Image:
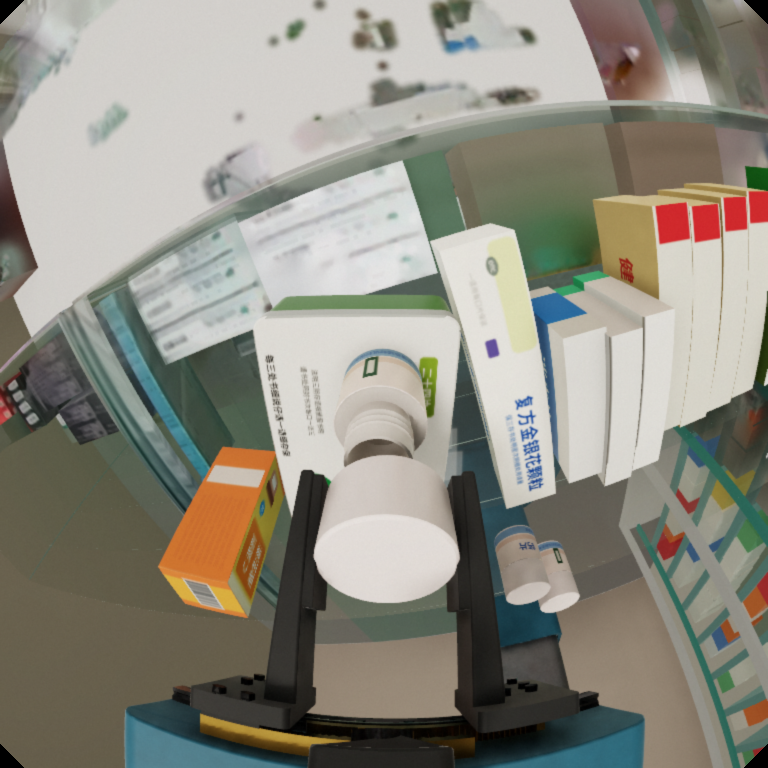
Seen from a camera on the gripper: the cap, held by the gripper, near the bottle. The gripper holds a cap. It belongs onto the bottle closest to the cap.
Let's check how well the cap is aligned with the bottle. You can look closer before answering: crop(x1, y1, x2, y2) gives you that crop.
crop(290, 390, 500, 600)
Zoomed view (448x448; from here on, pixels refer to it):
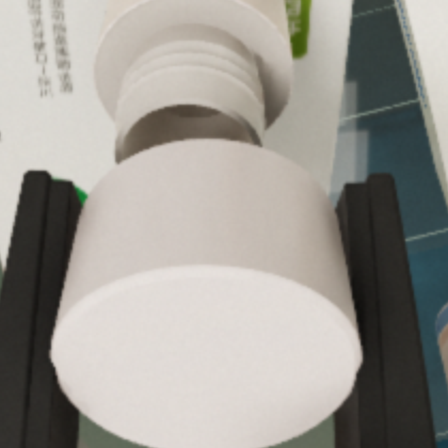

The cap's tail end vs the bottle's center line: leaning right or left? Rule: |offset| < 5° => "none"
none

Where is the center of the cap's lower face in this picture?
(208, 243)

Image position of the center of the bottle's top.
(188, 157)

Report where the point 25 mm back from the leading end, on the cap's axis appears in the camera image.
(205, 369)

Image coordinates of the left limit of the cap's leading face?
(78, 236)

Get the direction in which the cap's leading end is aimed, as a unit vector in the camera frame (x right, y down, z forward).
[0.02, -0.40, 0.92]

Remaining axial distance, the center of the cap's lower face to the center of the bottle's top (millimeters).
20 mm

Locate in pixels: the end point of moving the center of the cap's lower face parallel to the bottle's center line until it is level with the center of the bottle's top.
(210, 158)

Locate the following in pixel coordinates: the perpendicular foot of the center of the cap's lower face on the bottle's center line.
(183, 242)
